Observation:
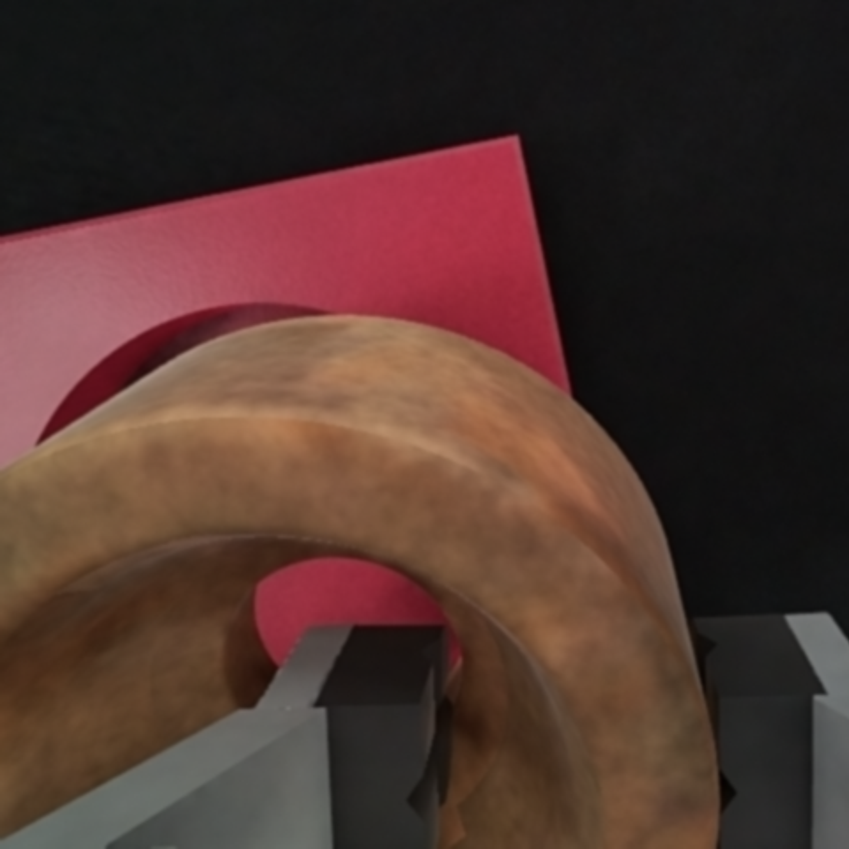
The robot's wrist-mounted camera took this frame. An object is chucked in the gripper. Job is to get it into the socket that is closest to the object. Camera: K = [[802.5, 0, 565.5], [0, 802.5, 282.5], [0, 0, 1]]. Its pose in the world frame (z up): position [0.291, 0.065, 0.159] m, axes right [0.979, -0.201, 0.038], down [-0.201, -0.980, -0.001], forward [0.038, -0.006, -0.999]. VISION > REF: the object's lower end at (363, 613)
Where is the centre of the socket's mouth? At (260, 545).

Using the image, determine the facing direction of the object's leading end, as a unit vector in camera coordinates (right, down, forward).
[0.00, -0.21, 0.98]
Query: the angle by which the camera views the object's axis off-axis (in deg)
37
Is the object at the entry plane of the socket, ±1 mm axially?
No
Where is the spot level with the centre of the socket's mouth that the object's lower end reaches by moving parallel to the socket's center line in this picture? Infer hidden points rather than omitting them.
(403, 536)
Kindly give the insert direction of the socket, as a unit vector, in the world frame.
[0.00, 0.00, -1.00]
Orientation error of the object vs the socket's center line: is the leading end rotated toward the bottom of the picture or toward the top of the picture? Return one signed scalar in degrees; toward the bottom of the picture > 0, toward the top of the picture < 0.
-12
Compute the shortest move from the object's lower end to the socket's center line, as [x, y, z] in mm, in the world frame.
[-22.8, 3.4, 0.0]
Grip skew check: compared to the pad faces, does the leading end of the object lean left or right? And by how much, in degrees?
Can't tell exactly from this view: somewhere between 7° left and 33° right. I'd look again from closer, or from another side.
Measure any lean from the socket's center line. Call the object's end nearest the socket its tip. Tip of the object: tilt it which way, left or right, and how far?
2° to the left
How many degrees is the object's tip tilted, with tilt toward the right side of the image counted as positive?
2°
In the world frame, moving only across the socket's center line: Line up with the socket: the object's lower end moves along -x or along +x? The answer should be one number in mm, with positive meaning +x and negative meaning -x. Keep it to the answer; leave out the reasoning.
-22.8
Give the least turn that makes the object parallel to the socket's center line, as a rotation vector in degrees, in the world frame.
[-12, 4, 0]
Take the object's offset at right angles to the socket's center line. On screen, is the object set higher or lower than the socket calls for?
higher
